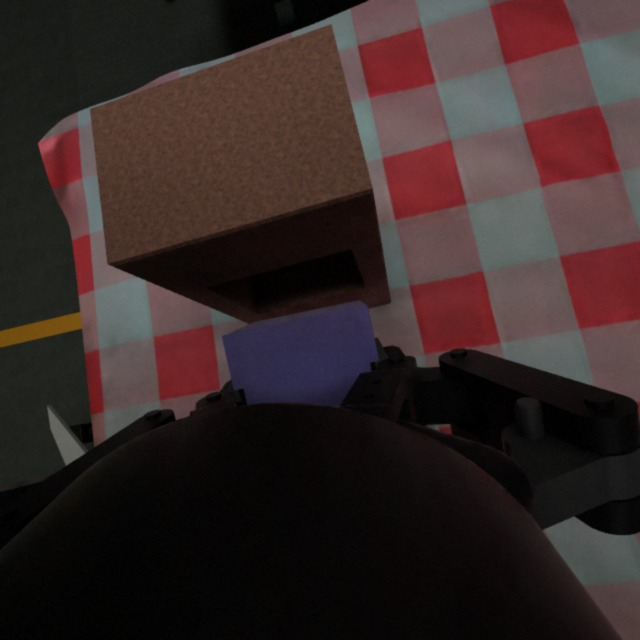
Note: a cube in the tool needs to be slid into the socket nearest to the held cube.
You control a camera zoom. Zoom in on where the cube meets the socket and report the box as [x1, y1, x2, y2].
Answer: [70, 150, 400, 480]
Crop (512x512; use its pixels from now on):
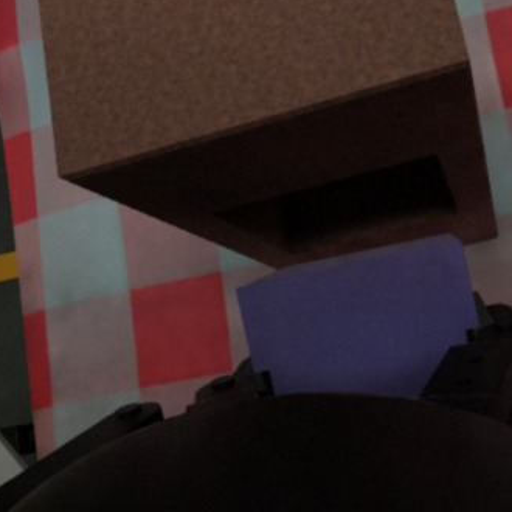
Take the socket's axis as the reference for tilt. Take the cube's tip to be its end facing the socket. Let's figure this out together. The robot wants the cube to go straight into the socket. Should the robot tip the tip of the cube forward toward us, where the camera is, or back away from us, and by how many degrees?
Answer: Back away from us, 14.8 degrees.
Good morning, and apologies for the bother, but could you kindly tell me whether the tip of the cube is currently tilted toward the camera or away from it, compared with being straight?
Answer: Toward
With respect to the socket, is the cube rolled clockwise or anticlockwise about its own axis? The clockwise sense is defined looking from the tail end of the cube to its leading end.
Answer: clockwise
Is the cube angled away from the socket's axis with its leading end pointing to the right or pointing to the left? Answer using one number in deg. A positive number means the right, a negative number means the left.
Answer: -0.8
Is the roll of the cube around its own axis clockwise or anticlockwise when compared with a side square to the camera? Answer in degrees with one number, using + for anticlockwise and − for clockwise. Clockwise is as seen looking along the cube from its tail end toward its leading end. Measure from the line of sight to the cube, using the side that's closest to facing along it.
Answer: 6.0
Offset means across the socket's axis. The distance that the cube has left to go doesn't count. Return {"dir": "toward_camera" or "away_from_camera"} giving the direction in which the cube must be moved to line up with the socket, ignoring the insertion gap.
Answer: {"dir": "away_from_camera"}
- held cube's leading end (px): (358, 255)
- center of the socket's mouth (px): (351, 213)
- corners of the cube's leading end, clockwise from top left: (234, 286), (284, 267), (450, 231), (461, 238)
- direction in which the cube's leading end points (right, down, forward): [-0.21, -0.98, -0.06]
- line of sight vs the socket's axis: 73.9 degrees
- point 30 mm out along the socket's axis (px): (373, 324)
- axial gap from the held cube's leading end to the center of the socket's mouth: 0.012 m
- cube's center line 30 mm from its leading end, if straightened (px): (381, 371)
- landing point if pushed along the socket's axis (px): (348, 209)
